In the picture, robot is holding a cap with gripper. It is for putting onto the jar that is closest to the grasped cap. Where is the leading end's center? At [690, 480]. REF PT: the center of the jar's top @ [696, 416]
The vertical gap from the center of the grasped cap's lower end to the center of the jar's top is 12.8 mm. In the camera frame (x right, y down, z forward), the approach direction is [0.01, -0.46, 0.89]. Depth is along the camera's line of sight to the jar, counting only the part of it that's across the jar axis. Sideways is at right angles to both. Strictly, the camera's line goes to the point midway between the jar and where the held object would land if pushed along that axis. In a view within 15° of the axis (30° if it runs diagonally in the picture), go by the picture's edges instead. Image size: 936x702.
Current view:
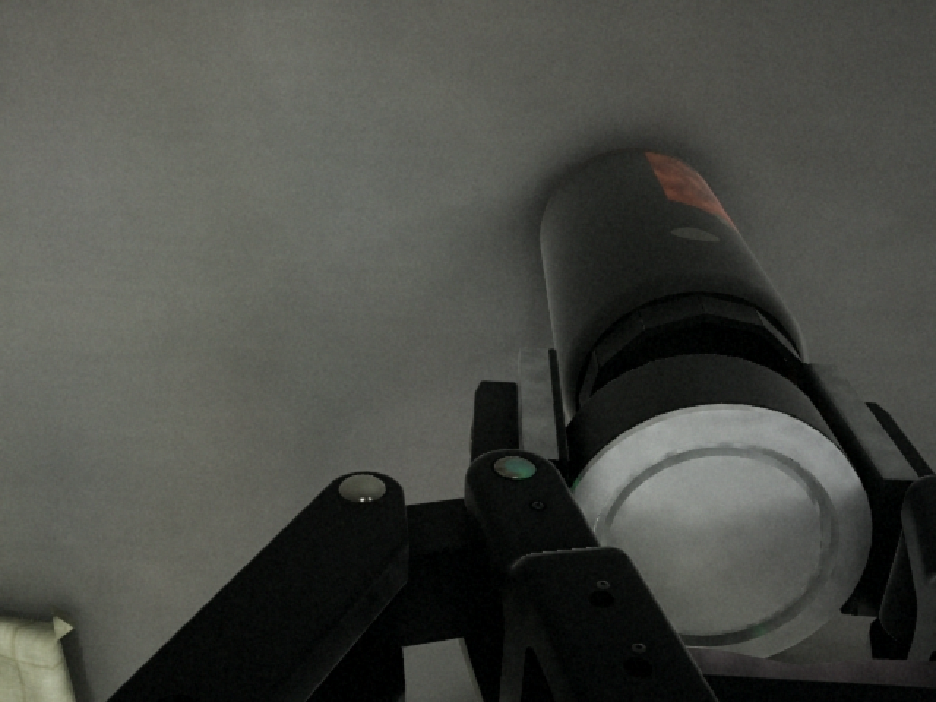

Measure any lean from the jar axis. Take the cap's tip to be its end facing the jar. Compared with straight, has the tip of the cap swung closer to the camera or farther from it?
farther
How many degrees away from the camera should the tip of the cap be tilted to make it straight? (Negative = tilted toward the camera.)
-3°
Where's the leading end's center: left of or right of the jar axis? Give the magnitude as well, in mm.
4.0 mm left
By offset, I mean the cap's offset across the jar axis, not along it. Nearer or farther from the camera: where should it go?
nearer
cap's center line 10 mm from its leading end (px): [703, 519]
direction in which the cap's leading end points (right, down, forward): [0.03, -0.41, 0.91]
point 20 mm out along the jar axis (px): [724, 491]
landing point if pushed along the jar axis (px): [675, 434]
